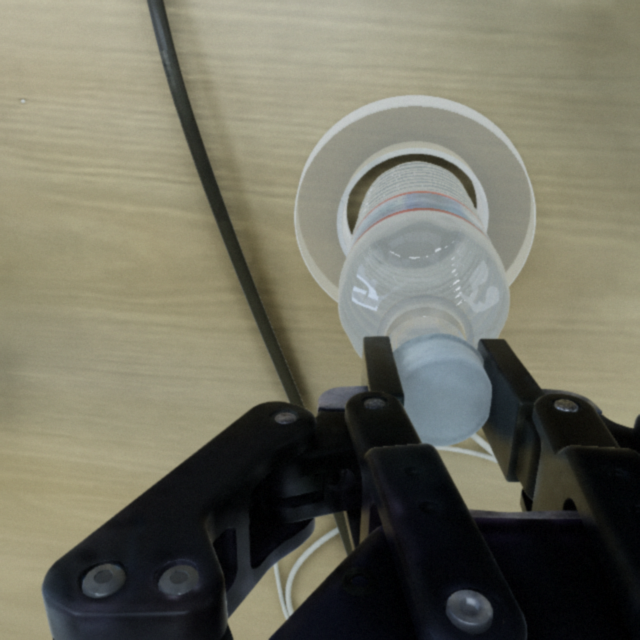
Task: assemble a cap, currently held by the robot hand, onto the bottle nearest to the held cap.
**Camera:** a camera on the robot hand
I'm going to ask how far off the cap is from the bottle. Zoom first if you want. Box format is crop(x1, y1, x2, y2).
crop(350, 300, 530, 480)
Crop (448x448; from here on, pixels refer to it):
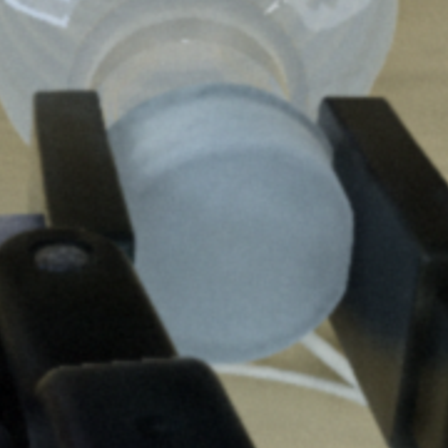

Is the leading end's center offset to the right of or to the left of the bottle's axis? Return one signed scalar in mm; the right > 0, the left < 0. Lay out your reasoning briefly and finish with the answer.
Leading end at (207, 203), bottle at (188, 137)
Gap along the axis ≈ 20.6 mm
Pushed straight on, it lands at (200, 121)
Its miss has a component of 12.6 px to the right
Scale that way ≈ 8.36 px/mm
Offset = 12.6 / 8.36 = 1.5 mm
Answer: 1.5

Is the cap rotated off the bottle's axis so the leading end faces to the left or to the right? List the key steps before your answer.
Leading end at (207, 203)
10 mm back along its center line: (224, 249)
If it were straight, that would be at (212, 249)
The difference has a component of 12.4 px to the right
At about 9.91 px/mm, that's 12.4 / 9.91 = 1.3 mm
Its tail end leans asin(1.3 / 10) = 7° that way, so its leading end points to the left
Answer: left

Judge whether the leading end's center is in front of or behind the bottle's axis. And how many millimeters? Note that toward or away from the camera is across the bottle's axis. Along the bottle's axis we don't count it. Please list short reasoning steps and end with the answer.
Leading end at (207, 203), bottle at (188, 137)
Gap along the axis ≈ 20.6 mm
Pushed straight on, it lands at (200, 121)
Its miss has a component of 14.5 px toward the viewer
Scale that way ≈ 7.44 px/mm
Offset = 14.5 / 7.44 = 1.9 mm
Answer: 1.9 mm in front

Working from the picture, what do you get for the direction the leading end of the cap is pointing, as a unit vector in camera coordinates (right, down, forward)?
[0.00, -0.38, 0.93]

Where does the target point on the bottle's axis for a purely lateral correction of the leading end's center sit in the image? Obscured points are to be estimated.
(195, 219)
